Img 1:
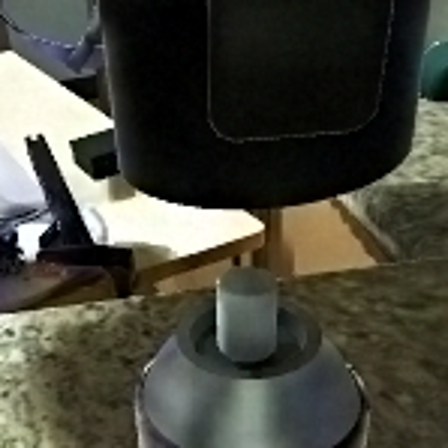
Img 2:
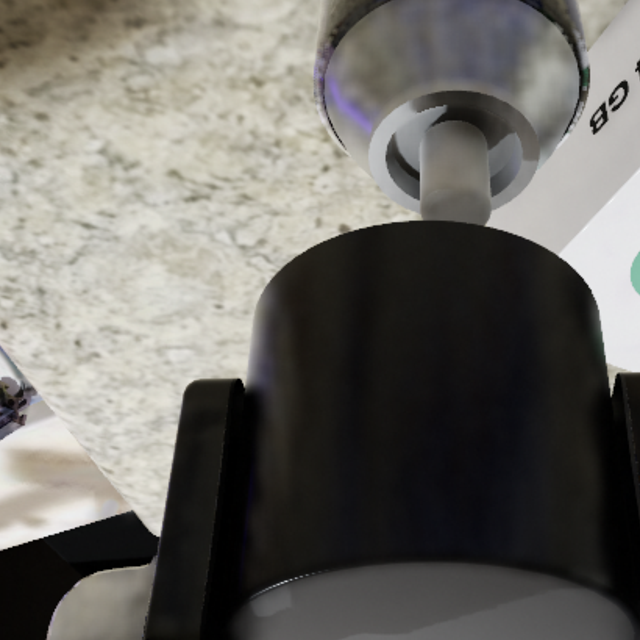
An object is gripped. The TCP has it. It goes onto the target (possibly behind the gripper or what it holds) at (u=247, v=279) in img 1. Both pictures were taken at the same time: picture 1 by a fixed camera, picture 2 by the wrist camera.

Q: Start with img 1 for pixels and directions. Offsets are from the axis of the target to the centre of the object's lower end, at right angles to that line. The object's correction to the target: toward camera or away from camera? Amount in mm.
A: Toward camera, 5.3 mm.
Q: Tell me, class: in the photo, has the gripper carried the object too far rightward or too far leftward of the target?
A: It has carried it too far rightward.
